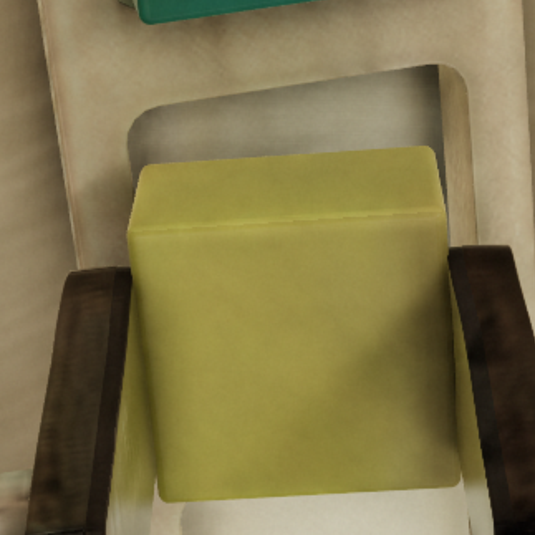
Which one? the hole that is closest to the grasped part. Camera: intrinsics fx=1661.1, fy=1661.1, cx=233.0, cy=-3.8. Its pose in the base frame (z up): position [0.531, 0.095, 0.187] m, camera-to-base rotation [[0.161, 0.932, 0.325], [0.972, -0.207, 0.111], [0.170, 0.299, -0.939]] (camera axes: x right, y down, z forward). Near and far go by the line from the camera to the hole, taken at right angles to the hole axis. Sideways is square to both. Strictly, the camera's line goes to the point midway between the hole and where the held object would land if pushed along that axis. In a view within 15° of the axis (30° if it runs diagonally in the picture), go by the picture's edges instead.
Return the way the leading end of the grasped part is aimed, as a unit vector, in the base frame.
[0.03, 0.21, -0.98]
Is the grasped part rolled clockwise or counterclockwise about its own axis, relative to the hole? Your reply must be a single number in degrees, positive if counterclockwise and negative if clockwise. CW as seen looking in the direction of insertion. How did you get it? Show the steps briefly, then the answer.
Across its leading end, its midline runs from (155, 294) to (441, 275)
Matched to the hole, that would run from (155, 295) to (441, 274)
So it's rolled about 1° clockwise
Answer: -1
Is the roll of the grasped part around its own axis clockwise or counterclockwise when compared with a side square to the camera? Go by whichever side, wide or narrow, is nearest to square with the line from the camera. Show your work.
Across its leading end, its midline runs from (155, 294) to (441, 275)
Square to the camera, that would run from (154, 283) to (441, 286)
So it's rolled about 5° counterclockwise
Answer: Counterclockwise
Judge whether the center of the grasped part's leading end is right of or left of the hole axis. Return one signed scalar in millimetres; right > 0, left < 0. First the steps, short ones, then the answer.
Leading end at (297, 284), hole at (312, 239)
Gap along the axis ≈ 10.2 mm
Pushed straight in, it lands at (279, 244)
Its miss has a component of 31.5 px left
Scale that way ≈ 8.57 px/mm
Offset = 31.5 / 8.57 = 3.7 mm
Answer: -3.7
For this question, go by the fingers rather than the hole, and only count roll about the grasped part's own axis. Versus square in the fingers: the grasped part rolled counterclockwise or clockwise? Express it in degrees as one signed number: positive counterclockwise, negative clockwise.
0
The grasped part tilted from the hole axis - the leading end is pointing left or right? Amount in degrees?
Right, 11°
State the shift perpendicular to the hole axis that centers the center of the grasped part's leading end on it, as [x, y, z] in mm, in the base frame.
[0.3, 3.9, 0.0]
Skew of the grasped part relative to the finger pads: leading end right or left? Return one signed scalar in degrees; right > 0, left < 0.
0
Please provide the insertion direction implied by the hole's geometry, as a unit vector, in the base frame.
[0.00, 0.00, -1.00]
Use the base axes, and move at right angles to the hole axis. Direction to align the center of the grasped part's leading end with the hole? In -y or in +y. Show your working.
Move right ≈ 3.7 mm, along [-0.24, 0.97, 0.00]
Move away from the camera ≈ 1.2 mm, along [0.97, 0.24, 0.00]
y: 3.7 × 0.97 + 1.2 × 0.24 = 3.9 mm
Answer: +y
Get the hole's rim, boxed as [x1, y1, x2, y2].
[122, 57, 485, 414]
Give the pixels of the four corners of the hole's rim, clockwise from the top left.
(122, 111), (467, 57), (485, 355), (162, 414)
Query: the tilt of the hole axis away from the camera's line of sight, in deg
29°
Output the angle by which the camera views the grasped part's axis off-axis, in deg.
28°
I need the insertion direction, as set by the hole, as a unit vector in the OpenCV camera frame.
[-0.17, -0.30, 0.94]
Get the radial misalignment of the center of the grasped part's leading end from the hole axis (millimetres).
3.9 mm
